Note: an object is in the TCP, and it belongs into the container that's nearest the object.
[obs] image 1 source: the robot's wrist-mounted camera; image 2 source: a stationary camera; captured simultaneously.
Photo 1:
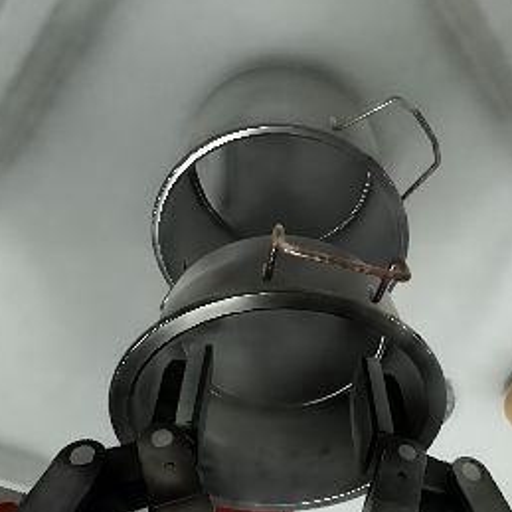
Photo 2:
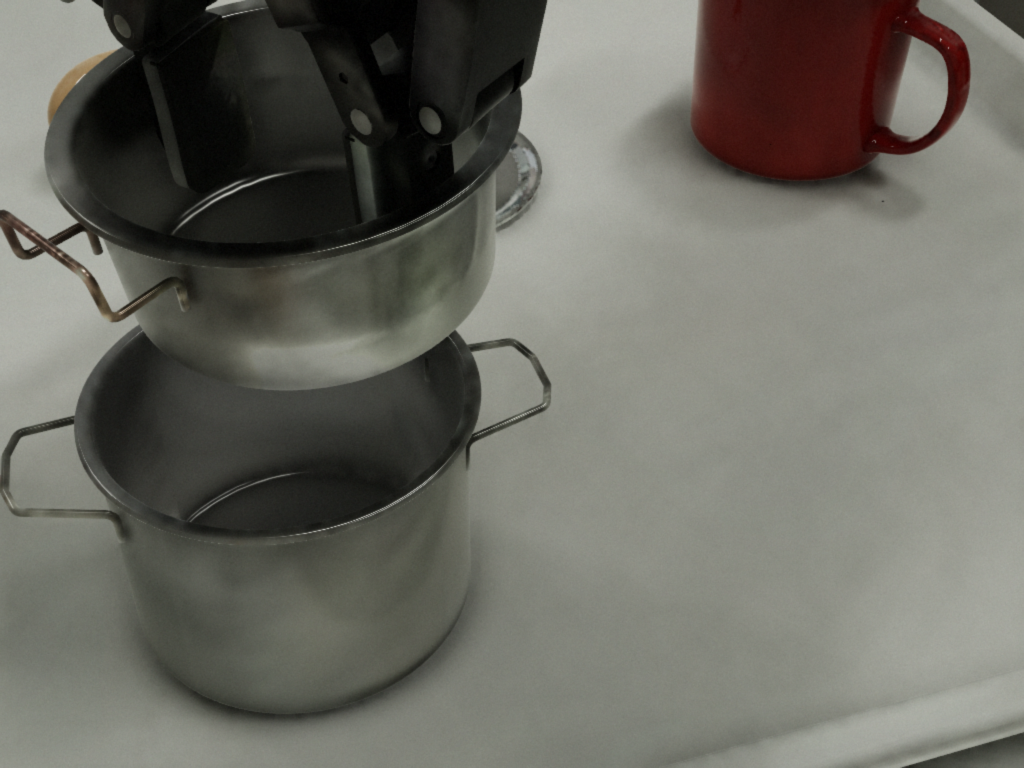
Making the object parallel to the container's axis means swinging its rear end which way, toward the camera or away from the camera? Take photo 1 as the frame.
away
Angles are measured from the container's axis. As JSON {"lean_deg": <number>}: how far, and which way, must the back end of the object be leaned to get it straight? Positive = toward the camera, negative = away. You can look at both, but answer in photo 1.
{"lean_deg": -5}
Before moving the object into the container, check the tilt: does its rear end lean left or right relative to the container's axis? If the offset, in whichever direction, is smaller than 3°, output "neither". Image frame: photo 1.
neither
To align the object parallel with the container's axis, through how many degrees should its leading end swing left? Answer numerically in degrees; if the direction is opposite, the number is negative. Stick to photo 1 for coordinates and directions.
0
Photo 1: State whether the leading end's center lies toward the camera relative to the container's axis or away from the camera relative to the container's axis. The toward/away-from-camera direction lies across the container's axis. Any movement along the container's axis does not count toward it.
away
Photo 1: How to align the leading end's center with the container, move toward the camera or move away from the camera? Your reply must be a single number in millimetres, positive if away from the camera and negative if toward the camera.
-18.2
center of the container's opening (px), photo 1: (284, 255)
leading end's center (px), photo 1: (283, 334)
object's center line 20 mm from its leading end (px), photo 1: (283, 371)
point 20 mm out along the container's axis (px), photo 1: (284, 289)
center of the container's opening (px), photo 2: (280, 392)
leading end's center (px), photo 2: (315, 271)
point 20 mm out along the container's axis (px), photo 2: (270, 326)
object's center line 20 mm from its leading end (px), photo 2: (302, 203)
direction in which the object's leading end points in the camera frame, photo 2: [0.05, 0.71, 0.70]
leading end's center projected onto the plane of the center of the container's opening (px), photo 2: (325, 351)
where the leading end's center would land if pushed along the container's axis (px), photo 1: (283, 292)
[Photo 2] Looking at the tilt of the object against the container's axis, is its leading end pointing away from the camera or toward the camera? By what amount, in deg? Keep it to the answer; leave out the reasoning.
4° away
